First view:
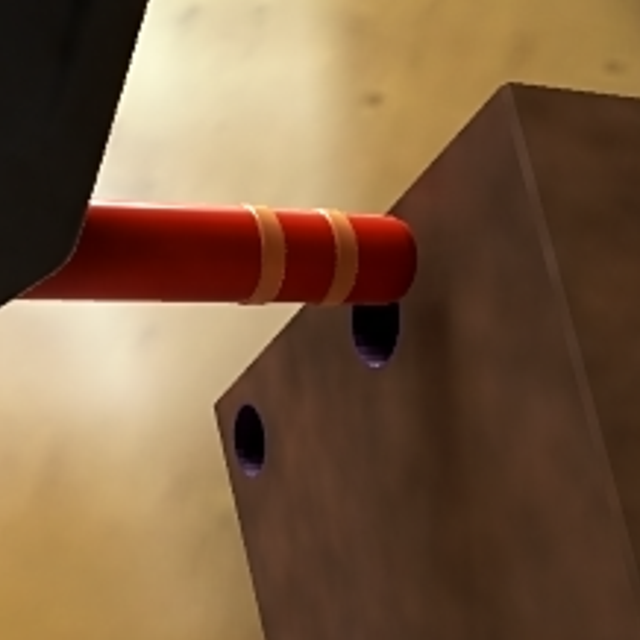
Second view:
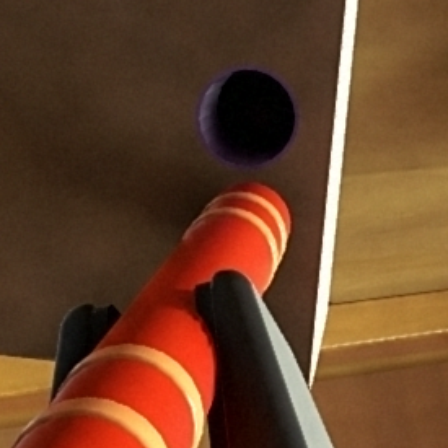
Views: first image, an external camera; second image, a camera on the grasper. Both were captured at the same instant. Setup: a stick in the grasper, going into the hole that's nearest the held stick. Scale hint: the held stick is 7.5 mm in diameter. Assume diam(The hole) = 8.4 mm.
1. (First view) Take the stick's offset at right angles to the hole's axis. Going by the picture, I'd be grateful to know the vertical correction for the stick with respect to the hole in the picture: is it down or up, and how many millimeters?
Down, 5.2 mm

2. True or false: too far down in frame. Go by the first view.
False

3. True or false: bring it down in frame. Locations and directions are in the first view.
True

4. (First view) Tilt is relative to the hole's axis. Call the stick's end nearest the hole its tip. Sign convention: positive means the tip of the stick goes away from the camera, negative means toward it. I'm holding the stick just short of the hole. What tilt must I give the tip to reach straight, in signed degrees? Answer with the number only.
-3.0

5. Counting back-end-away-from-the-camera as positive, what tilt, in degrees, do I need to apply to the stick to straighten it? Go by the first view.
3.0 degrees

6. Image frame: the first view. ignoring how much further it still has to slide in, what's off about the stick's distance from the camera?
it's too close

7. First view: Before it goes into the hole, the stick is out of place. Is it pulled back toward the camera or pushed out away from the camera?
Pulled back
